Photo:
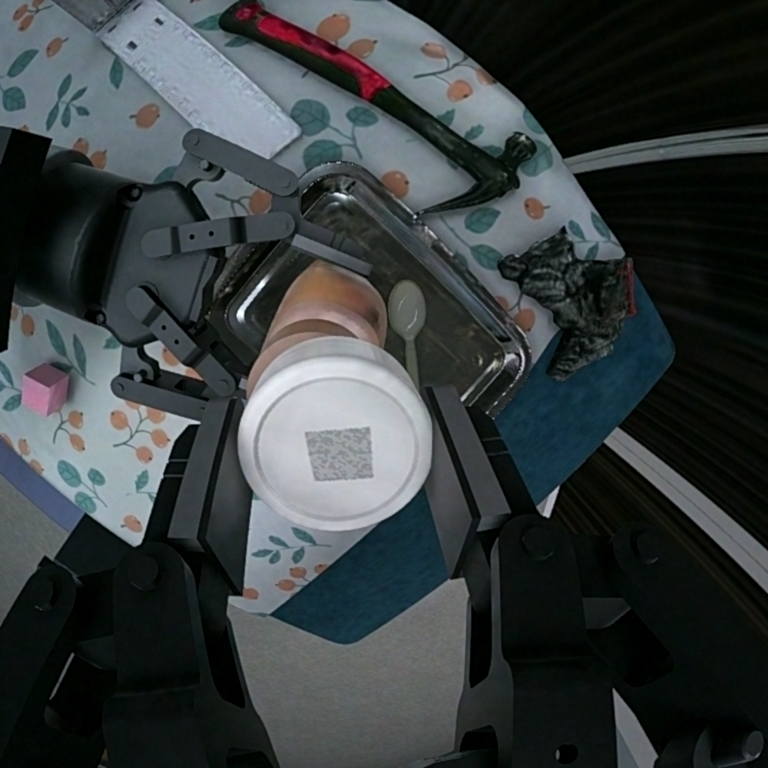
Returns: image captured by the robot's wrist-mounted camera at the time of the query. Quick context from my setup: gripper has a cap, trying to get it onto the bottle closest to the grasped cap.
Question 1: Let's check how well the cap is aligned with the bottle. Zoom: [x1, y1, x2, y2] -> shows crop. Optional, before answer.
[170, 260, 500, 590]
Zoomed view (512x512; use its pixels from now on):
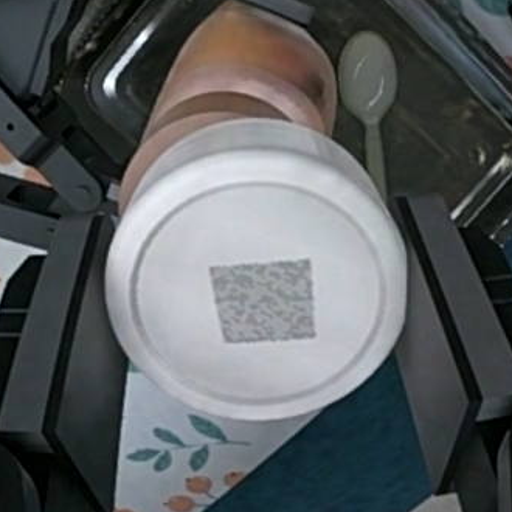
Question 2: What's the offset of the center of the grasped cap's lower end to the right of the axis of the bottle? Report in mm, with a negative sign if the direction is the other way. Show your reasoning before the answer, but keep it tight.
Leading end at (256, 247), bottle at (222, 215)
Gap along the axis ≈ 12.7 mm
Pushed straight on, it lands at (254, 216)
Its miss has a component of 32.8 px to the right
Scale that way ≈ 5.71 px/mm
Offset = 32.8 / 5.71 = 5.7 mm
Answer: 5.7
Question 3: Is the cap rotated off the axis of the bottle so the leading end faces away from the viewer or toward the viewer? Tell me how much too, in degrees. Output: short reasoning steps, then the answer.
Leading end at (256, 247)
10 mm back along its center line: (257, 277)
If it were straight, that would be at (257, 278)
The difference has a component of 1.3 px toward the viewer
At about 6.24 px/mm, that's 1.3 / 6.24 = 0.2 mm
Its back end leans asin(0.2 / 10) = 1° that way, so its leading end points away from the viewer
Answer: away, 1 degree
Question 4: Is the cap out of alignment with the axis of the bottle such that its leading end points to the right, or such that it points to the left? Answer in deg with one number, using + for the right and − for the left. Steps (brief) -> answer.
Leading end at (256, 247)
10 mm back along its center line: (257, 277)
If it were straight, that would be at (257, 278)
The difference has a component of 0.3 px to the left
At about 7.09 px/mm, that's 0.3 / 7.09 = 0.0 mm
Its back end leans asin(0.0 / 10) = 0° that way
Answer: 0
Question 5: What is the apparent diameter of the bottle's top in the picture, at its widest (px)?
208 px
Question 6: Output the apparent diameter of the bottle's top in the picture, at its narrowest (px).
192 px
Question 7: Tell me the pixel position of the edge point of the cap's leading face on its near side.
(261, 117)
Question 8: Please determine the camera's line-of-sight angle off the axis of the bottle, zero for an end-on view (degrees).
23 degrees
